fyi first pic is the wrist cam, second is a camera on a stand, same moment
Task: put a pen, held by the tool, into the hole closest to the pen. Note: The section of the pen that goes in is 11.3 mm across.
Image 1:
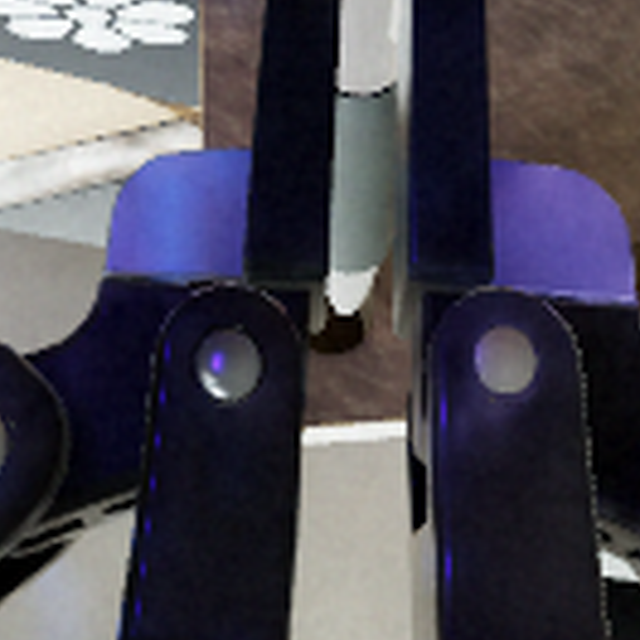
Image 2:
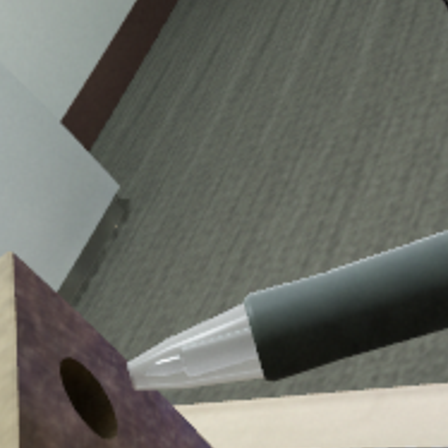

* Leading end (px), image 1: (345, 302)
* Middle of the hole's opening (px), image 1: (332, 307)
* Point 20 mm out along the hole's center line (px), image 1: (337, 287)
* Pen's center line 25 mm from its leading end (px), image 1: (352, 205)
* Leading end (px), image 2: (131, 376)
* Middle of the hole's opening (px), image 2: (89, 398)
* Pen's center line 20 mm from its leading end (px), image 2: (275, 333)
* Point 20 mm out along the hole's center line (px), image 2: (207, 318)
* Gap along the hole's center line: 7 mm
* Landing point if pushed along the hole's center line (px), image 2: (88, 404)
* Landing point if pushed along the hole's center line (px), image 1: (343, 309)

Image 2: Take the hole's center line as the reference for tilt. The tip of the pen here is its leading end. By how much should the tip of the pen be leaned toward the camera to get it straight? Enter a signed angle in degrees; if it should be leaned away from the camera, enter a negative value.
-11.1°

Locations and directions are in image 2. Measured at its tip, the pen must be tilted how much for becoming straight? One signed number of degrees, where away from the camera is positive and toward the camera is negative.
+11.1°

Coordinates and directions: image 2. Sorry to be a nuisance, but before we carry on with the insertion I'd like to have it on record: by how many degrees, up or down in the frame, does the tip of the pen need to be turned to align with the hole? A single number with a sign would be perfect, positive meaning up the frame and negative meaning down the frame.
-16.9°

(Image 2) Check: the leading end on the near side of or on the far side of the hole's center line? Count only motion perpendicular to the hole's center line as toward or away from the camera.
Near side

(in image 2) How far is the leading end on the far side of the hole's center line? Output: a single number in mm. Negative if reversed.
-1
